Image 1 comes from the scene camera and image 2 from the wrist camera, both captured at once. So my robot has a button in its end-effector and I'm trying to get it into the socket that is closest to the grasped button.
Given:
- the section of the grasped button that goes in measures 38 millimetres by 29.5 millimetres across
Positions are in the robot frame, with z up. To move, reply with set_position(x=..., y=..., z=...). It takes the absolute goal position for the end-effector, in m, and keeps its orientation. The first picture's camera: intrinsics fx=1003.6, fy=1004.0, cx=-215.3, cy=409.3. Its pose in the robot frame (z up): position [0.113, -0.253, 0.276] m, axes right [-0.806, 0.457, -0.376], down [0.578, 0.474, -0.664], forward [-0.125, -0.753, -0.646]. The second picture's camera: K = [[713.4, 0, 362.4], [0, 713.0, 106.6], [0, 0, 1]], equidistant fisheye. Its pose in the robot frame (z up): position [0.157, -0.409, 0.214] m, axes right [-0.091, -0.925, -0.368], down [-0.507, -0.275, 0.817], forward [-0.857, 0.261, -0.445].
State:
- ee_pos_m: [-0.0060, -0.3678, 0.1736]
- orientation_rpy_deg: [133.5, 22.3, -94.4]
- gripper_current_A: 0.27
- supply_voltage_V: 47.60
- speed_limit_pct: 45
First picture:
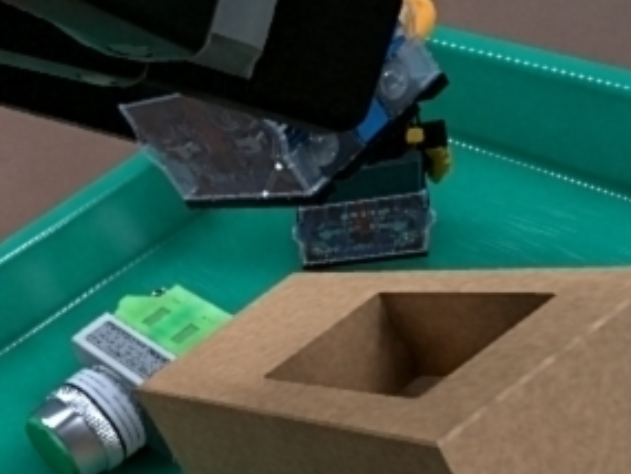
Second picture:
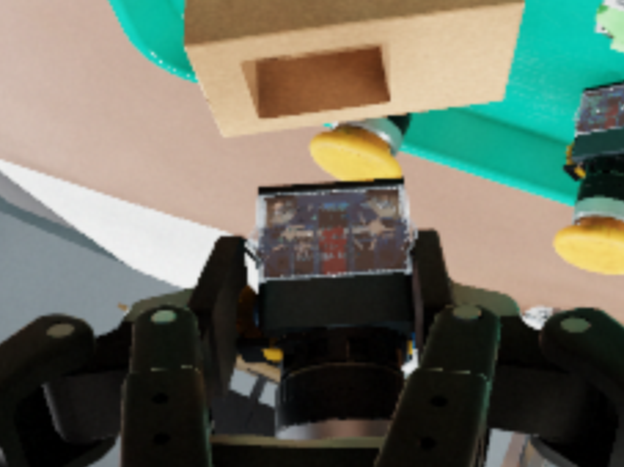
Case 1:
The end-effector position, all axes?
[-0.0060, -0.3678, 0.1736]

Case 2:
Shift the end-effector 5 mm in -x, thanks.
set_position(x=-0.0110, y=-0.3678, z=0.1736)

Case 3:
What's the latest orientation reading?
[133.5, 22.3, -94.4]
